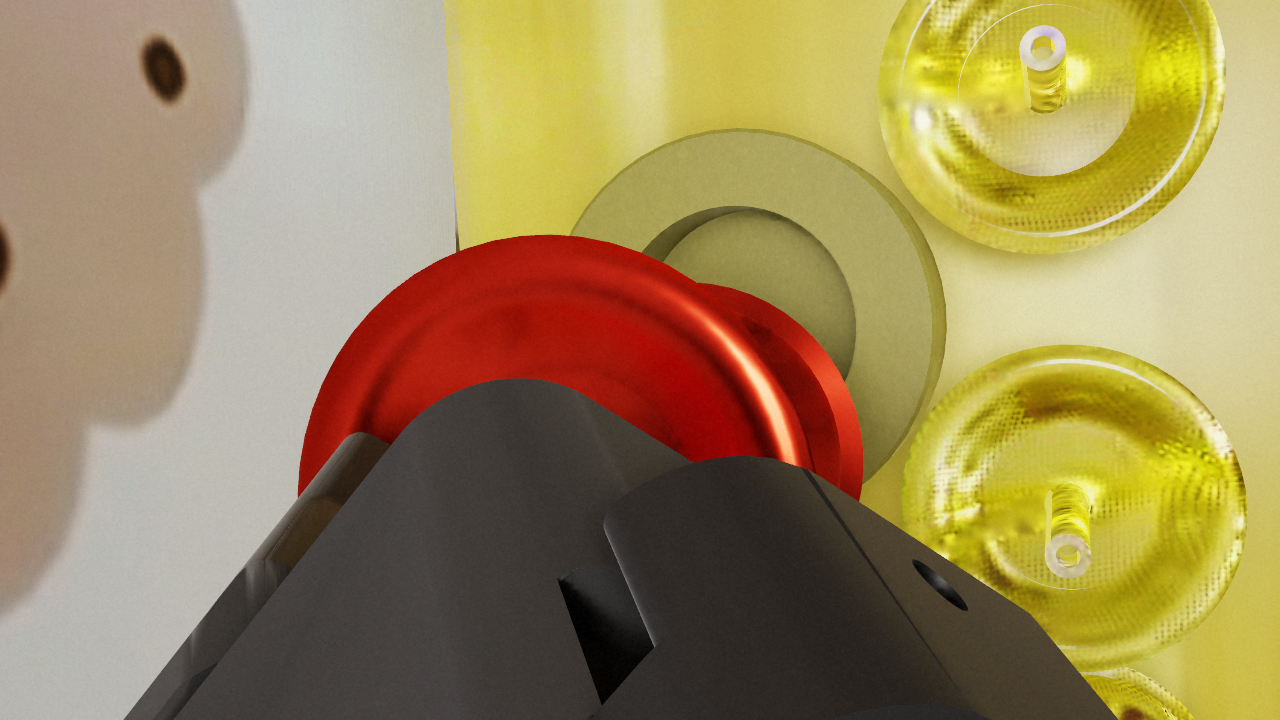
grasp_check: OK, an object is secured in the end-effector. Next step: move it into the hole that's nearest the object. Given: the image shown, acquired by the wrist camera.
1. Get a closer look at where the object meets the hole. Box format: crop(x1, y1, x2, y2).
crop(400, 0, 1100, 700)
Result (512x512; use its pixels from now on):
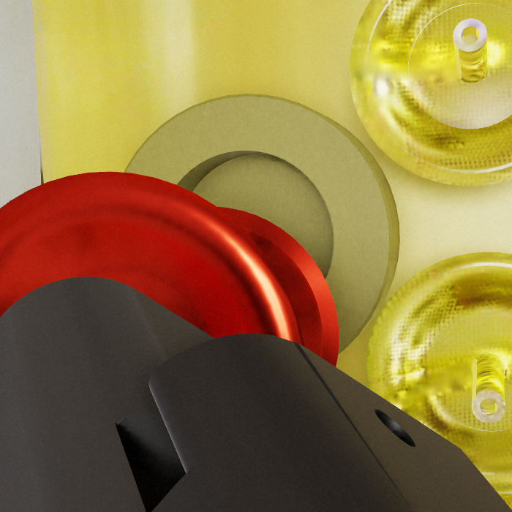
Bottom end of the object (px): (211,334)
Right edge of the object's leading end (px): (339,339)
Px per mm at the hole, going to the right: 2.6
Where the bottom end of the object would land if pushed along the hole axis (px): (296,293)
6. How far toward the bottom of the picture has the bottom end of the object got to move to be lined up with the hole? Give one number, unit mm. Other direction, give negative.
-19
